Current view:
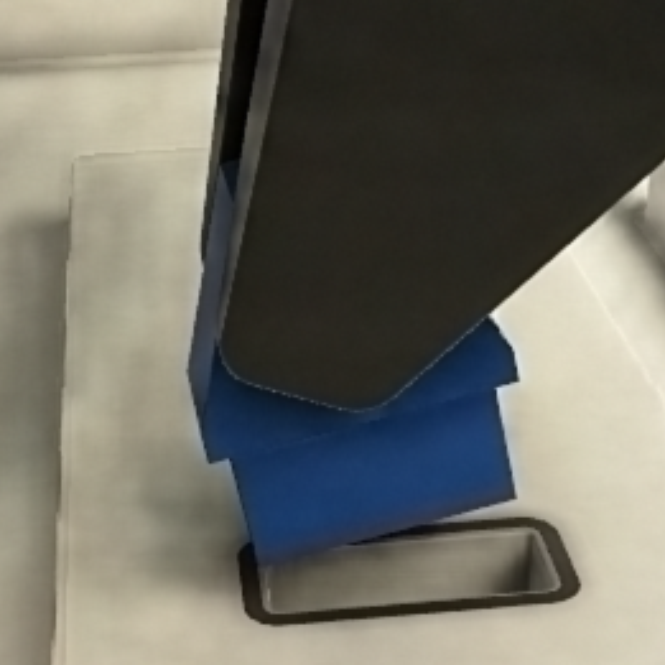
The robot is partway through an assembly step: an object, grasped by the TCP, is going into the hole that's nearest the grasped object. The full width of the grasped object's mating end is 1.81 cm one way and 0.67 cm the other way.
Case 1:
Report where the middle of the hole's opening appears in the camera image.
(405, 568)
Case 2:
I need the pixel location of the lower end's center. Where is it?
(379, 509)
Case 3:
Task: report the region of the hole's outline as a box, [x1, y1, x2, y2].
[262, 529, 555, 610]
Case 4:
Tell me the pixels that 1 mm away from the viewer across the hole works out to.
7.9
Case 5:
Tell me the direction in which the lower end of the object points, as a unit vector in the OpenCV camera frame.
[0.21, 0.88, 0.42]
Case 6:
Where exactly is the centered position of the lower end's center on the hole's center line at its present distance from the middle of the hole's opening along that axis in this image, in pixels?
(405, 513)
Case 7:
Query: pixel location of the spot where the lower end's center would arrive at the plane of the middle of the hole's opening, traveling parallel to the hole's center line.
(379, 563)
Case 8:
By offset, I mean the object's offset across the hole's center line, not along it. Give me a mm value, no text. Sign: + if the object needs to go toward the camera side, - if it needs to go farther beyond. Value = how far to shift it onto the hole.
1
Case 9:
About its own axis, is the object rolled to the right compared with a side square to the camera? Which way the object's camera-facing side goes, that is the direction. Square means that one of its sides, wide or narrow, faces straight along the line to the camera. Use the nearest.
yes
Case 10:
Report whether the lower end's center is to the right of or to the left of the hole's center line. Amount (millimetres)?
2 mm left
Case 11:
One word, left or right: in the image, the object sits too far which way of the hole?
left
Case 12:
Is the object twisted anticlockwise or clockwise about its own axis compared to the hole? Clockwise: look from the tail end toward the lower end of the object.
anticlockwise
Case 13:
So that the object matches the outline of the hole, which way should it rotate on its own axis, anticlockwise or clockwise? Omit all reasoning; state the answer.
clockwise
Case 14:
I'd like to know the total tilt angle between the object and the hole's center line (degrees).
11
